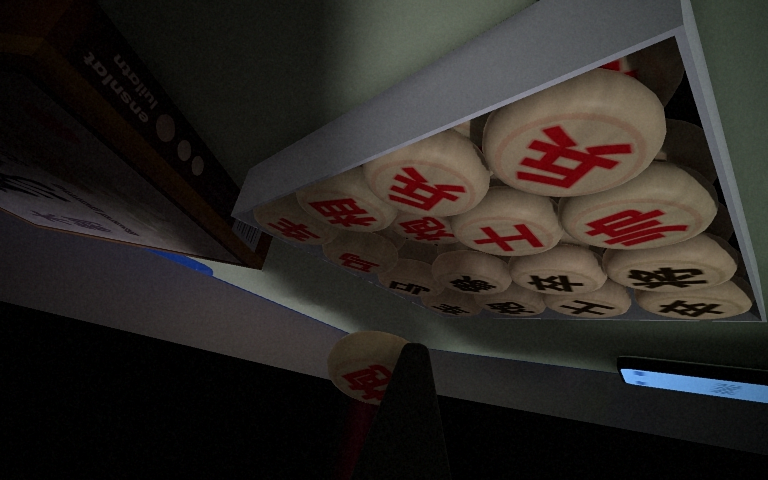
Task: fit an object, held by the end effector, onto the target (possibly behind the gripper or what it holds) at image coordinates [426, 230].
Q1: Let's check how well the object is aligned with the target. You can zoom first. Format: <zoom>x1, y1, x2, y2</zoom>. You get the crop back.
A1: <zoom>270, 170, 570, 470</zoom>
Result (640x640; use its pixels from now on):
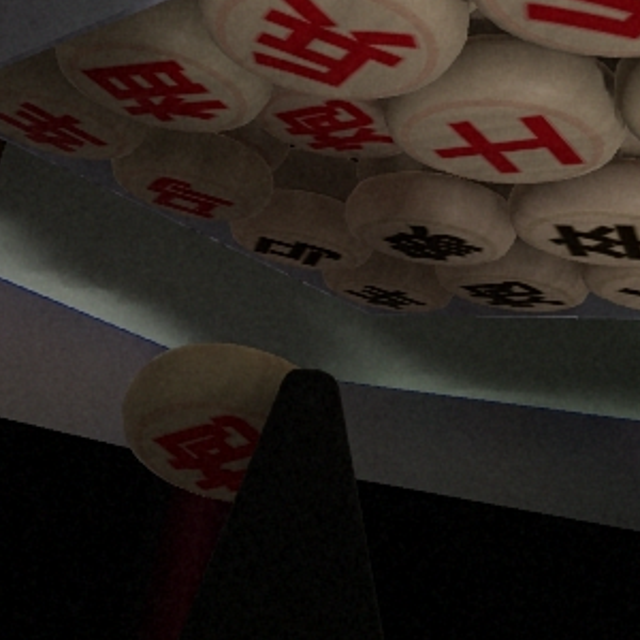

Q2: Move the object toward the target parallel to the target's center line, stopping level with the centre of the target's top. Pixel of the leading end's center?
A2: (292, 121)

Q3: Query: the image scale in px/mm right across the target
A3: 7.0

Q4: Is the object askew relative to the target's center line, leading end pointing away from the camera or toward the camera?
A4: away

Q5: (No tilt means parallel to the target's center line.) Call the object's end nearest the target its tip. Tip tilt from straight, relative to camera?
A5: 27° away from the camera.

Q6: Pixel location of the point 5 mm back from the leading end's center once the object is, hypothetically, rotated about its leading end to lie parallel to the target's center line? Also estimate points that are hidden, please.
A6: (227, 439)

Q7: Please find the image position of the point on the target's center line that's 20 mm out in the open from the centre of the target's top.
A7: (308, 262)

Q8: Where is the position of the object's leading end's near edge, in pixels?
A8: (244, 337)

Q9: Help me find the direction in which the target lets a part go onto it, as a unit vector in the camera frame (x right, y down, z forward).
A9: [0.20, -0.90, 0.37]

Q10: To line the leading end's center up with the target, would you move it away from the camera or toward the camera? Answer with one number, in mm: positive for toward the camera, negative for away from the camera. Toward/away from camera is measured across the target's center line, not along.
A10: 0.3

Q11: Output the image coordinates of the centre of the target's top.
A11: (333, 128)

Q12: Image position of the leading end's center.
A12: (236, 398)

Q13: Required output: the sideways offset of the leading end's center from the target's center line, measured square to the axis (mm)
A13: 5.9 mm
